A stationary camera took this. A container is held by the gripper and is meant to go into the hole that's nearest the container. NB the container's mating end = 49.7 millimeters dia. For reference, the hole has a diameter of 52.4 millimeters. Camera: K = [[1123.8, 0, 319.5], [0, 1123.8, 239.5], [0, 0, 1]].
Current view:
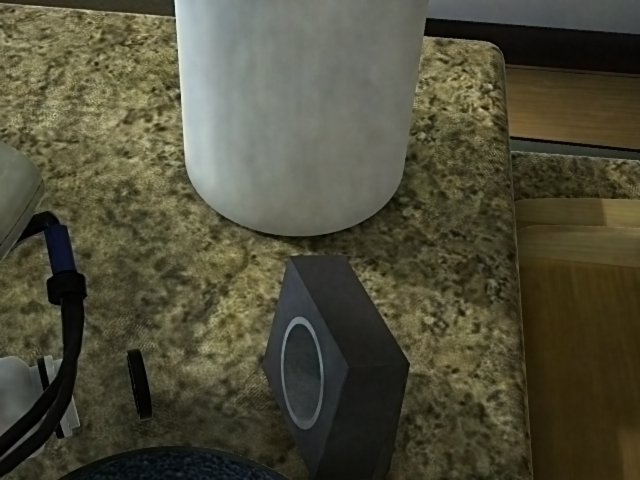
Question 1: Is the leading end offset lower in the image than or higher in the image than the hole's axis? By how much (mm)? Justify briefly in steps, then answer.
Leading end at (71, 392), hole at (301, 372)
Gap along the axis ≈ 122.0 mm
Pushed straight in, it lands at (302, 377)
Its miss has a component of 4.6 px toward the bottom of the picture
Scale that way ≈ 1.9 px/mm
Offset = 4.6 / 1.9 = 2.4 mm
So: 2.4 mm lower
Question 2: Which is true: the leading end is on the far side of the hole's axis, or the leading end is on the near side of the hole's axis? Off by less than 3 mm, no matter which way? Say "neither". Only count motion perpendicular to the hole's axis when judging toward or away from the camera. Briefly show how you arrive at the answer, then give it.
Leading end at (71, 392), hole at (301, 372)
Gap along the axis ≈ 122.0 mm
Pushed straight in, it lands at (302, 377)
Its miss has a component of 1.0 px to the near side
Scale that way ≈ 0.71 px/mm
Offset = 1.0 / 0.71 = 1.4 mm
So: neither
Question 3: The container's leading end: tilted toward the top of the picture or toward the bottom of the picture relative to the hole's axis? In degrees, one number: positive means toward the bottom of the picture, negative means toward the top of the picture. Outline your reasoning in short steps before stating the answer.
Leading end at (71, 392)
30 mm back along its center line: (9, 409)
If it were straight, that would be at (7, 396)
The difference has a component of 13.5 px toward the bottom of the picture
At about 2.1 px/mm, that's 13.5 / 2.1 = 6.4 mm
Its rear end leans asin(6.4 / 30) = 12° that way, so its leading end points toward the top of the picture
So: -12
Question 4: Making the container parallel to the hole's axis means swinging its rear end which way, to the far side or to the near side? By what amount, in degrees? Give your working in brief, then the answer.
If it were straight, the container would be seen about 80° from end-on
It's seen about 92° from end-on
Its rear end leans 92 - 80 = 12° to the far side, so its leading end points to the near side
So: 12° to the near side
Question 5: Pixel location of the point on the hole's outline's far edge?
(283, 374)
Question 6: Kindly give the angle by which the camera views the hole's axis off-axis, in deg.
68
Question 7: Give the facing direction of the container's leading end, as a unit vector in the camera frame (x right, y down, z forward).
[0.94, -0.25, 0.22]
